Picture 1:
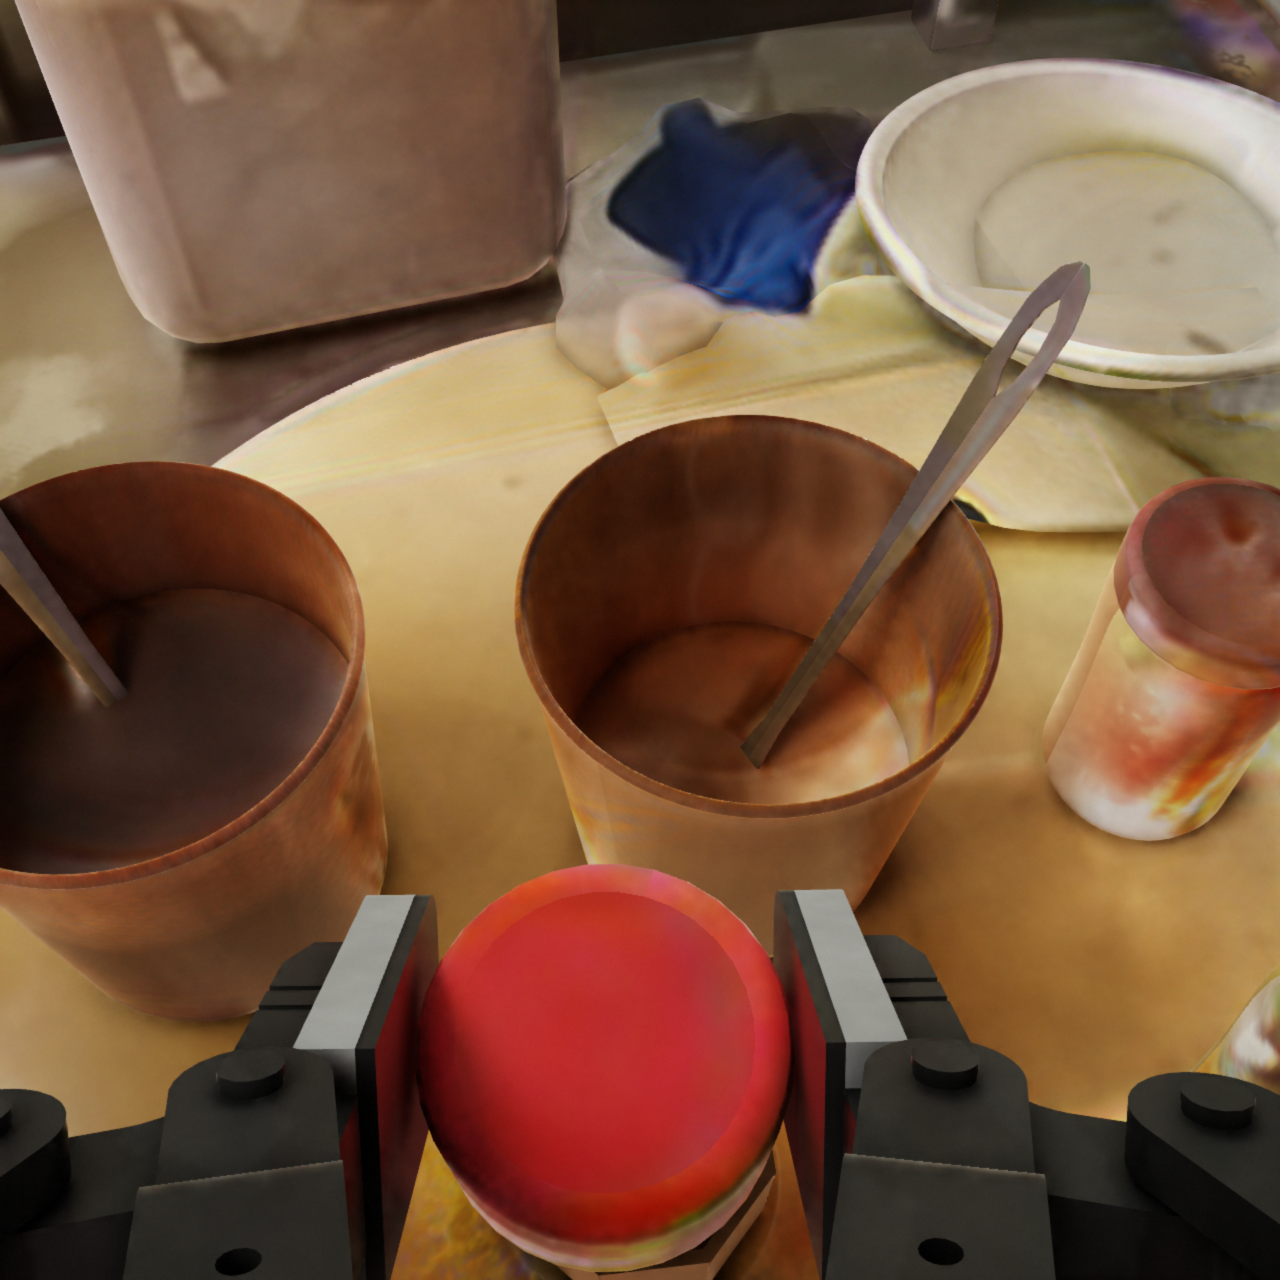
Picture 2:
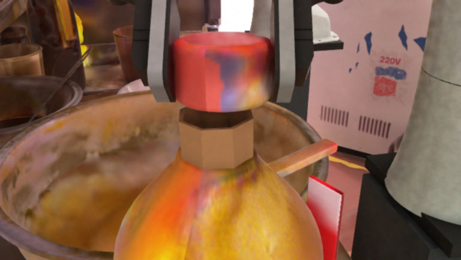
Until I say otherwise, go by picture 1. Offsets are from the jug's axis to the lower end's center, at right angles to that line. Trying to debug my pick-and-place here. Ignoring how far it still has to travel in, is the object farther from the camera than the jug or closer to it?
Farther

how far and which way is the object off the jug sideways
3.3 mm left

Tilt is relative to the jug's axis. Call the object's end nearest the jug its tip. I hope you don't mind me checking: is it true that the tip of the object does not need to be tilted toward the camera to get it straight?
No

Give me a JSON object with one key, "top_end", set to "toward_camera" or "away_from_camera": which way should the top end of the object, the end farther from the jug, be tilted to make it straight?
{"top_end": "away_from_camera"}
